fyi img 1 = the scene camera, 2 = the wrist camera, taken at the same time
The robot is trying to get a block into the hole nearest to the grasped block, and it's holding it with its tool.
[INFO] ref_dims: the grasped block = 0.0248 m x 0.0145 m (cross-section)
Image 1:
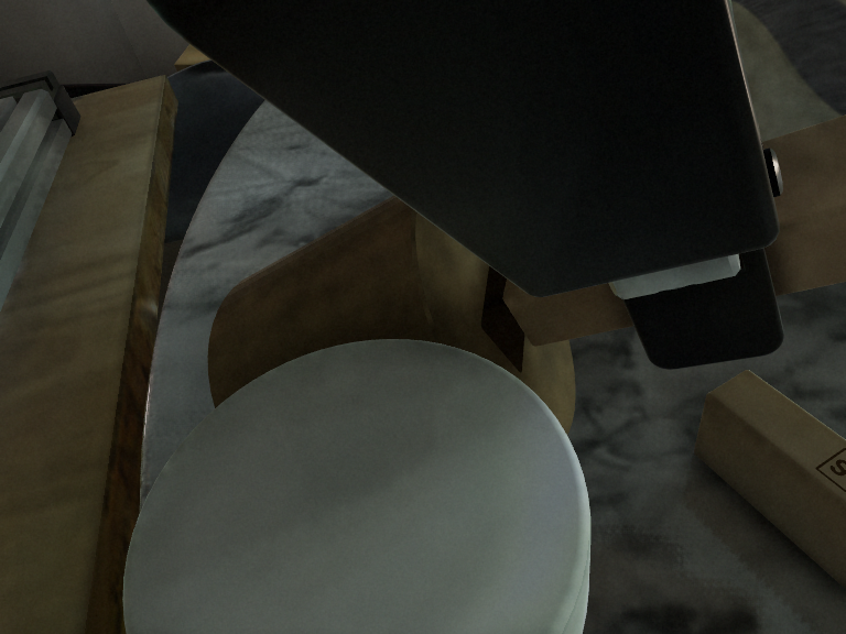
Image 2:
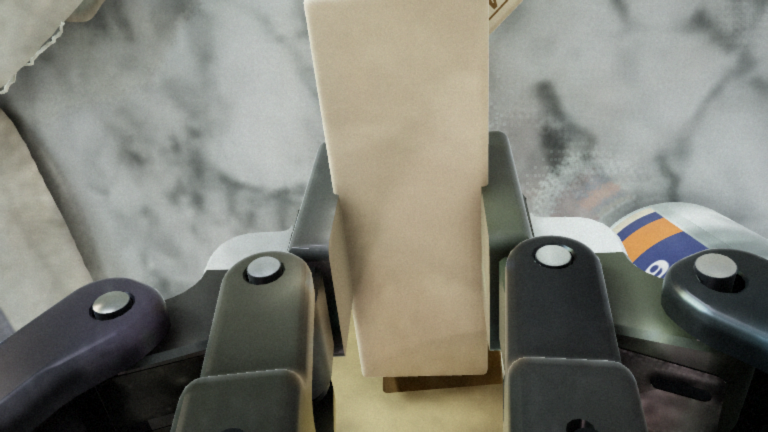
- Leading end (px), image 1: (525, 282)
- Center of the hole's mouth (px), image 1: (506, 306)
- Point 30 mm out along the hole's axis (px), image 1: (646, 251)
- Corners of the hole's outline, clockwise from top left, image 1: (492, 243), (527, 290), (521, 374), (480, 326)
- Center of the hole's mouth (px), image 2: (442, 358)
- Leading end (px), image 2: (424, 350)
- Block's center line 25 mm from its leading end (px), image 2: (417, 255)
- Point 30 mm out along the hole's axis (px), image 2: (424, 257)
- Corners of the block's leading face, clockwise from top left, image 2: (367, 327), (482, 324), (487, 376), (362, 379)
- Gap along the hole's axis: 5.2 mm
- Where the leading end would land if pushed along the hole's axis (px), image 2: (427, 366)
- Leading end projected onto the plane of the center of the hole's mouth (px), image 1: (503, 291)
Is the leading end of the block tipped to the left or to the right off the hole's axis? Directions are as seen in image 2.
Left
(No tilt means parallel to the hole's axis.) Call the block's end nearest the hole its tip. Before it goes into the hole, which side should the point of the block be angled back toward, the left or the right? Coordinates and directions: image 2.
It should be angled back toward the right.
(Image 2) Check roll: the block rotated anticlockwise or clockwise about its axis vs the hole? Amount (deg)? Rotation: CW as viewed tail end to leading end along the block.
1.0° clockwise
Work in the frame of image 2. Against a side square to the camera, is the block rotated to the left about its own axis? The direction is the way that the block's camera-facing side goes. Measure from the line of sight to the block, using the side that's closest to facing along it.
Yes
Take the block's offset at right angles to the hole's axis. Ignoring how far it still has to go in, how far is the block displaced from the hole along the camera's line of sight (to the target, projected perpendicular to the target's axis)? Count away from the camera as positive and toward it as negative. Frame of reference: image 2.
-1.3 mm
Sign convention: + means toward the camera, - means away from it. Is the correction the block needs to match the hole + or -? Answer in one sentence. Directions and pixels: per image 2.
The correction is -.
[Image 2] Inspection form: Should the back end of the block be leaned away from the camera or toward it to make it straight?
The back end should be leaned 4.9° toward the camera.
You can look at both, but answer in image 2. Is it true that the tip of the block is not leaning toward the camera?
No
